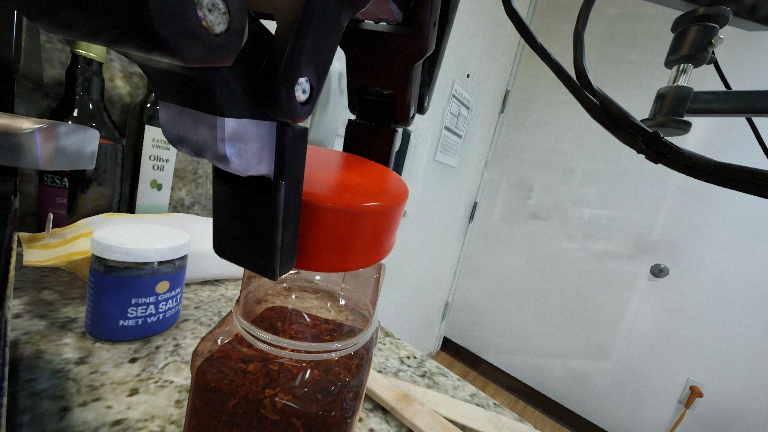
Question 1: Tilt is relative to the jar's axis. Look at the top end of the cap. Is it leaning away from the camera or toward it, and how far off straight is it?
Toward the camera, 15 degrees
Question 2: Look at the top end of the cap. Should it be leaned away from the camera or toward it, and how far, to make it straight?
Away from the camera, 15 degrees
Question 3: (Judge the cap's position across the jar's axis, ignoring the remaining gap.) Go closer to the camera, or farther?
Farther.
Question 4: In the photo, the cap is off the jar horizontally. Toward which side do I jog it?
The right side
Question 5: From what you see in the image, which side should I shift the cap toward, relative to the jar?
The right
